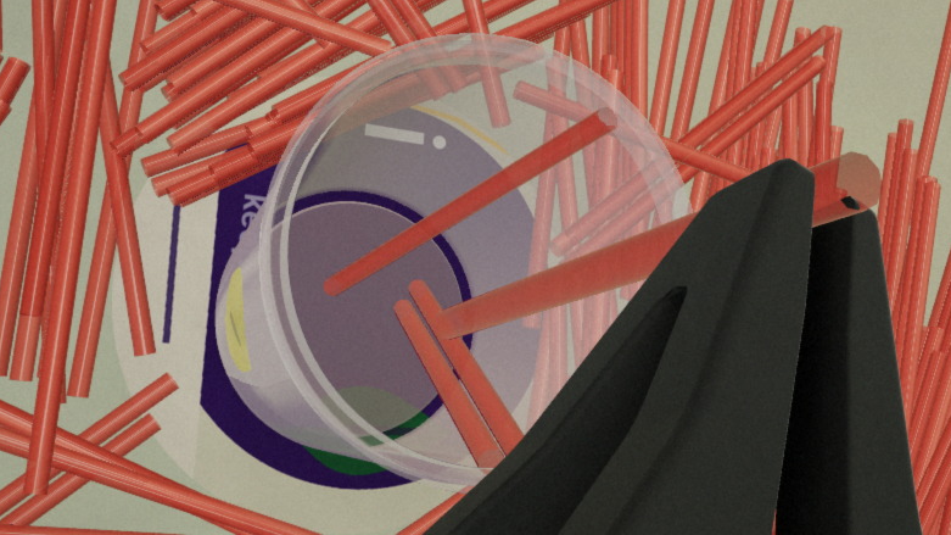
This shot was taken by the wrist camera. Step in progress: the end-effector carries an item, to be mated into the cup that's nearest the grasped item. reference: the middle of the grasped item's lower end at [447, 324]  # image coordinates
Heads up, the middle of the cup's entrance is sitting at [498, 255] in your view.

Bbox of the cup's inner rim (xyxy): [288, 54, 682, 467]
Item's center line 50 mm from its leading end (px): [552, 287]
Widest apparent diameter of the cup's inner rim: 417 px
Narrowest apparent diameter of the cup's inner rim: 388 px
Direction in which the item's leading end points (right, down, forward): [-0.40, 0.20, 0.90]
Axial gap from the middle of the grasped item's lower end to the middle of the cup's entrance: 23.9 mm
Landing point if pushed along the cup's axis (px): [410, 335]
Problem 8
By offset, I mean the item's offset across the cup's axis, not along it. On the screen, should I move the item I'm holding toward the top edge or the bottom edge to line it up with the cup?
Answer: top
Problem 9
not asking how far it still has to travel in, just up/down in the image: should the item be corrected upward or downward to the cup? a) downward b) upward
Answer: b
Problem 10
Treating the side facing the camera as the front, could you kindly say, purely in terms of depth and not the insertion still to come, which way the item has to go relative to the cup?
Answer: Toward the back
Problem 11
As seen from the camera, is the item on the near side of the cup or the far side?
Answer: near
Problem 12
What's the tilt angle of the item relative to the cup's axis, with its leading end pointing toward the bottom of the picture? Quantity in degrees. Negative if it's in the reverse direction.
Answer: 0.6
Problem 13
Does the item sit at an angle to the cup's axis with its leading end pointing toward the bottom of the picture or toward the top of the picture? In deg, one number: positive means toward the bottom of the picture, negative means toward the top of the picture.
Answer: 0.6
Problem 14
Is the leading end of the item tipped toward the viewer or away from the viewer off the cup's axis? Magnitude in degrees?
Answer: Away, 0.1°
